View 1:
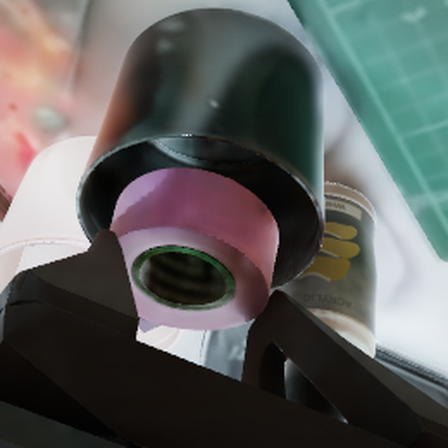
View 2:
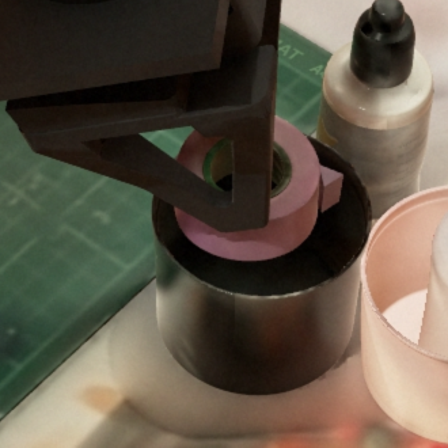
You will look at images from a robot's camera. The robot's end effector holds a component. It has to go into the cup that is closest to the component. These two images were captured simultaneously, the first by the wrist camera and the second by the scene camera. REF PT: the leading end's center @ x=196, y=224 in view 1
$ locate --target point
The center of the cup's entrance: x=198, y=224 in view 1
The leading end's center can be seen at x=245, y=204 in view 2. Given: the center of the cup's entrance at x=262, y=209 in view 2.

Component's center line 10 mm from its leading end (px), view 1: x=189, y=256
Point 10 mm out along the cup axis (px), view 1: x=192, y=254
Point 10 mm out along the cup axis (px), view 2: x=263, y=188
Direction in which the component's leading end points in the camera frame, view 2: [-0.07, 0.61, 0.79]
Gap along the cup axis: 4.4 mm
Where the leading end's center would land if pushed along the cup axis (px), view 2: x=245, y=213
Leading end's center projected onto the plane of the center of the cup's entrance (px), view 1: x=198, y=211
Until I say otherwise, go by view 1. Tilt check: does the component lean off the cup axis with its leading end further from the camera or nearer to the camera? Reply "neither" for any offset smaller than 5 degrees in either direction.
neither
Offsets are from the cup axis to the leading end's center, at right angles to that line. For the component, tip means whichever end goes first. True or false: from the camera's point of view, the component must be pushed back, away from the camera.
True
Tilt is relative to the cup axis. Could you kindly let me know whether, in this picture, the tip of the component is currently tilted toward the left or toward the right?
The tip is tilted toward the right.
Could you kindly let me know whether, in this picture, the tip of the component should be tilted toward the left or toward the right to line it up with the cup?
The tip should be tilted toward the left.
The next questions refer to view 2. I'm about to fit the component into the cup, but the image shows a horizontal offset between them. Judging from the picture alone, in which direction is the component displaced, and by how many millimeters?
Left, 4.9 mm.
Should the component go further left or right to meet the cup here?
right
